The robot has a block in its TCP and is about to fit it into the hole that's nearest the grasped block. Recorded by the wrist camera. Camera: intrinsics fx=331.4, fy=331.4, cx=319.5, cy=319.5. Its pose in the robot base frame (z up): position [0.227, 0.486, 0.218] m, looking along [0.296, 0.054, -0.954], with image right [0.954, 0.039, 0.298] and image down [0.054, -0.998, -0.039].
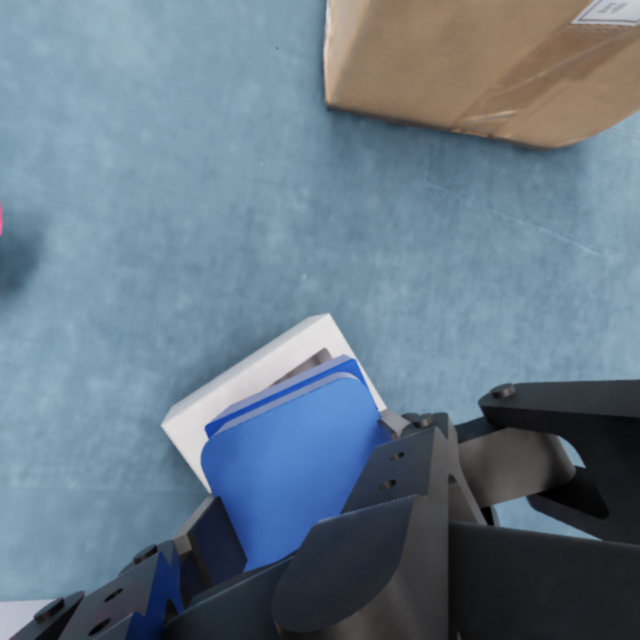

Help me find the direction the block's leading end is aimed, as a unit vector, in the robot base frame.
[0.27, -0.01, -0.96]
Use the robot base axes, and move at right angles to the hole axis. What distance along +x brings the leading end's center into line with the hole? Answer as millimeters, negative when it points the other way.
1.6
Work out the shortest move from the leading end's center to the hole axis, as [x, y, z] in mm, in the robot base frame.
[1.6, -0.3, 0.0]
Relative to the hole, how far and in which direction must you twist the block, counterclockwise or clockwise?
Twist it 9.0° counterclockwise.
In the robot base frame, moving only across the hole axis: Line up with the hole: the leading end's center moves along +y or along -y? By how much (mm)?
-y, 0.3 mm
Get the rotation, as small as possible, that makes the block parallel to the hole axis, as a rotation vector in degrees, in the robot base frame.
[0, 16, 0]
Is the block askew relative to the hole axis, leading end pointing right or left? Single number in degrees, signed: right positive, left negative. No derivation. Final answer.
15.9
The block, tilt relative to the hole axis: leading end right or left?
Right
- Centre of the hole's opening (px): [308, 431]
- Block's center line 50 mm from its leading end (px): [313, 482]
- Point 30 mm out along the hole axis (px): [326, 450]
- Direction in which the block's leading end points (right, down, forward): [-0.02, 0.06, 1.00]
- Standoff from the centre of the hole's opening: 14.5 mm
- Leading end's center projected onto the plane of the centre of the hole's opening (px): [305, 430]
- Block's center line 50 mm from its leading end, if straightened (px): [352, 482]
